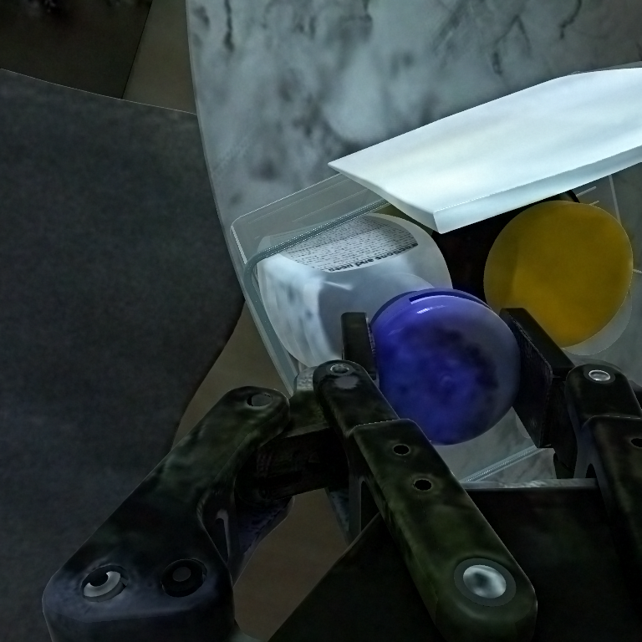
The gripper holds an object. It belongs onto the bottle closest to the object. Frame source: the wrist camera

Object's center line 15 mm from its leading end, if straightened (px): (458, 379)

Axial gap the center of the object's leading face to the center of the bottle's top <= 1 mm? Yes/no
No
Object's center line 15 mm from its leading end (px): (446, 379)

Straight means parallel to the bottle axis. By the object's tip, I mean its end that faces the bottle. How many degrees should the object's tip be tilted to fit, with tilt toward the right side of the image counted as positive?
-12°
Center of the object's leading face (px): (435, 358)
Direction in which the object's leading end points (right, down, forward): [0.00, -0.29, 0.96]
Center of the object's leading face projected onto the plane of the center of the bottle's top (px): (413, 339)
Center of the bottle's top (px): (413, 340)
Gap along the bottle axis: 17 mm
